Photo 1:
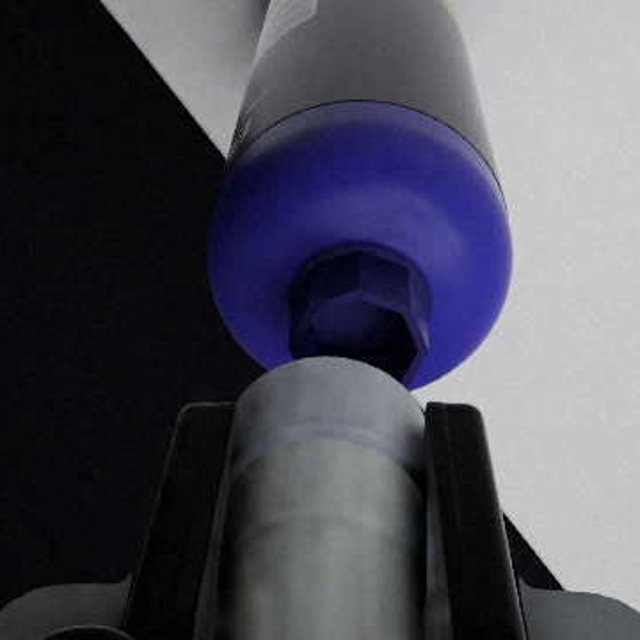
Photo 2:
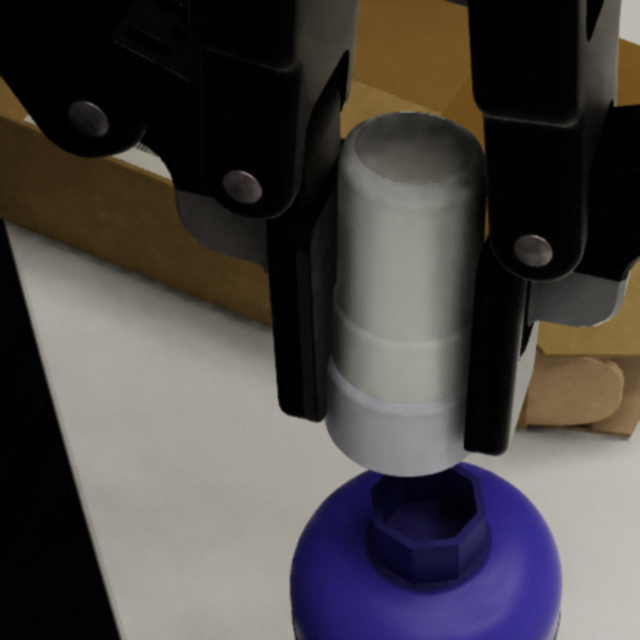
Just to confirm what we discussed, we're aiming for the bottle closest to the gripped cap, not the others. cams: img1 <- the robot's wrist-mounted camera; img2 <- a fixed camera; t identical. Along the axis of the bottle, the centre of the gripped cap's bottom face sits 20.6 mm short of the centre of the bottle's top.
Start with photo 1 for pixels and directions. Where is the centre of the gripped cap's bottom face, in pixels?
(327, 441)

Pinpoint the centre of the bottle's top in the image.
(358, 348)

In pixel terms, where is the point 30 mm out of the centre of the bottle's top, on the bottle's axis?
(356, 498)

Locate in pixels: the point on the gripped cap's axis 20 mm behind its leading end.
(322, 553)

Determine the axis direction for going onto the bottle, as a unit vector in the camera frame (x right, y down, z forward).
[0.04, -0.47, 0.88]

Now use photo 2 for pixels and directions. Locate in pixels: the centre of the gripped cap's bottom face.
(406, 417)

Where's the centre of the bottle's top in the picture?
(428, 501)

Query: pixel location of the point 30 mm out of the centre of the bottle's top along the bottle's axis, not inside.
(428, 386)

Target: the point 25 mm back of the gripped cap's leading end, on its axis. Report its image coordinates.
(409, 299)

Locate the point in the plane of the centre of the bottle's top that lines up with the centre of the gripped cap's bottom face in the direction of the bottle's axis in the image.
(407, 494)

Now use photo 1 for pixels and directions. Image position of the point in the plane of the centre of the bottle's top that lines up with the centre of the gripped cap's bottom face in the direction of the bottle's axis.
(332, 344)

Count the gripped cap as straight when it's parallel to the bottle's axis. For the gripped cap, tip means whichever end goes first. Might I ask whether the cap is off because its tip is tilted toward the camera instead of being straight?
No

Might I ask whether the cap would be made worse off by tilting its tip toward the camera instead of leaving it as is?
No

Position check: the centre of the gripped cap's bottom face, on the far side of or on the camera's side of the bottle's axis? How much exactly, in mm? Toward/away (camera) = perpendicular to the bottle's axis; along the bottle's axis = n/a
0.5 mm to the camera's side

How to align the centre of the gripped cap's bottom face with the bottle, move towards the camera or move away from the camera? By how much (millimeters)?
0.5 mm away

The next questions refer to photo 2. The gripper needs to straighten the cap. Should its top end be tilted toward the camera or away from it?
toward

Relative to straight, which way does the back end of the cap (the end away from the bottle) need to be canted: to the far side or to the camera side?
Camera side

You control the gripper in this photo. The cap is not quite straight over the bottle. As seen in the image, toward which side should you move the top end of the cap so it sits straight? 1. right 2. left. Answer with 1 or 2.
2

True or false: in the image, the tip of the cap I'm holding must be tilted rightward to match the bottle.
True
